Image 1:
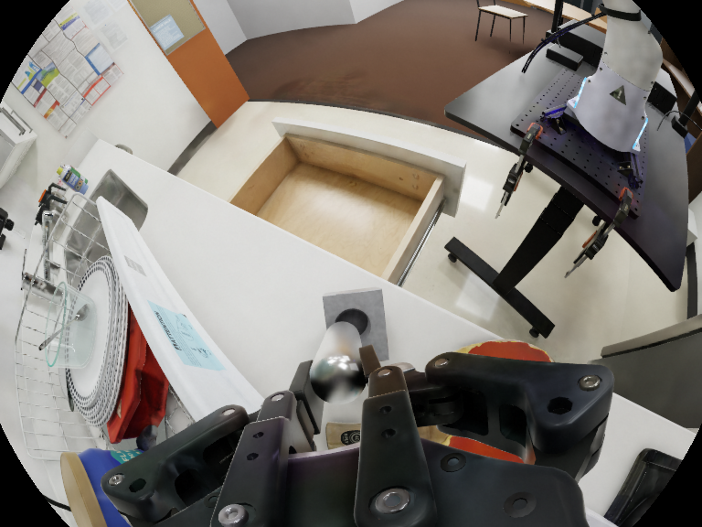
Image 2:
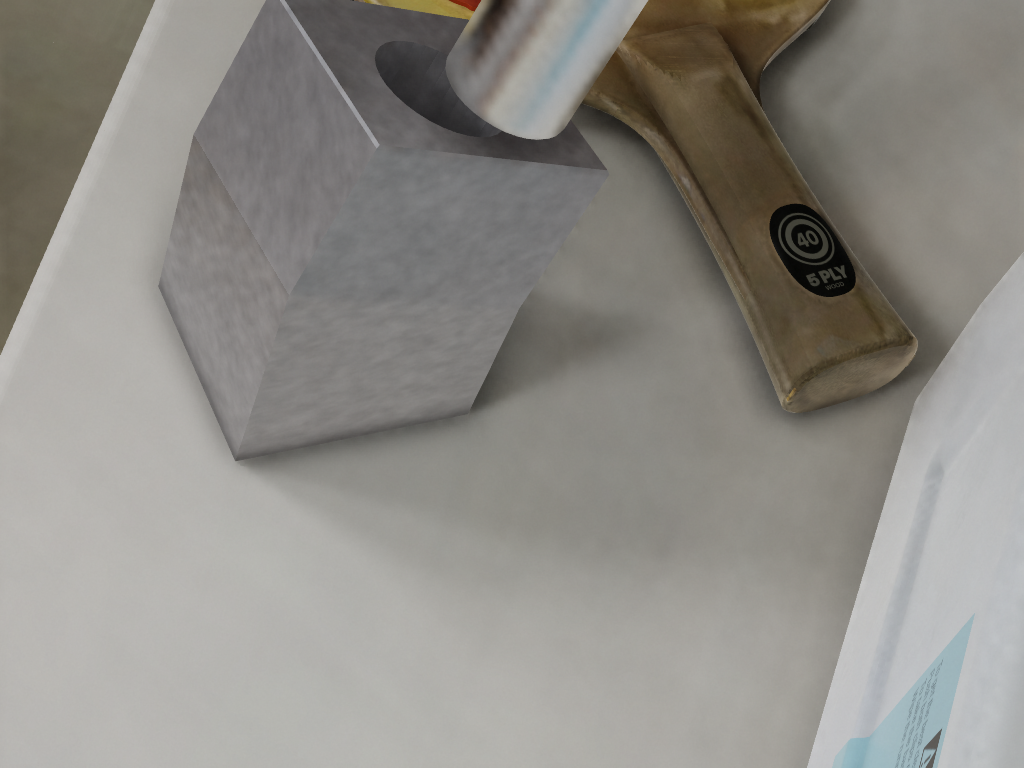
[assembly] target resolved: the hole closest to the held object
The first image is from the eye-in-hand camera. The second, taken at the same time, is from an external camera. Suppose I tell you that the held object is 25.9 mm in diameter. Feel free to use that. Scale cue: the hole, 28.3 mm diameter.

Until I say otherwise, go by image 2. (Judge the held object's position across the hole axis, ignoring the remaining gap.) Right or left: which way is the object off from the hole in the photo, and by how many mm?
Right, 11 mm
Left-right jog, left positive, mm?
11 mm
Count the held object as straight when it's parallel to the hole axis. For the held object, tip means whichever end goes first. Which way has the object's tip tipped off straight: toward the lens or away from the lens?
Away from the lens, by 2°.
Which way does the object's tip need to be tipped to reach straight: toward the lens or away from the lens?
Toward the lens, by 2°.
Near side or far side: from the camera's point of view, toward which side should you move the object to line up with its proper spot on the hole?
Far side
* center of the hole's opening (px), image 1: (352, 326)
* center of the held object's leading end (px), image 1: (342, 338)
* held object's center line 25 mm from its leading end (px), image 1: (341, 345)
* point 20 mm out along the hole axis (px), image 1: (353, 332)
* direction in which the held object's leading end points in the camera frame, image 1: [-0.01, 0.07, 1.00]
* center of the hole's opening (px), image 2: (441, 88)
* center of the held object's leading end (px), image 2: (502, 98)
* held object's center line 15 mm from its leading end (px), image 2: (540, 37)
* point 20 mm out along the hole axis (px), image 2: (491, 5)
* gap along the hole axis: 6 mm
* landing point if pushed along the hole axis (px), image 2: (488, 121)
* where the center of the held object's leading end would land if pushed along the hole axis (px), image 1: (342, 336)
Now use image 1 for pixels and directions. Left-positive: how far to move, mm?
-8 mm
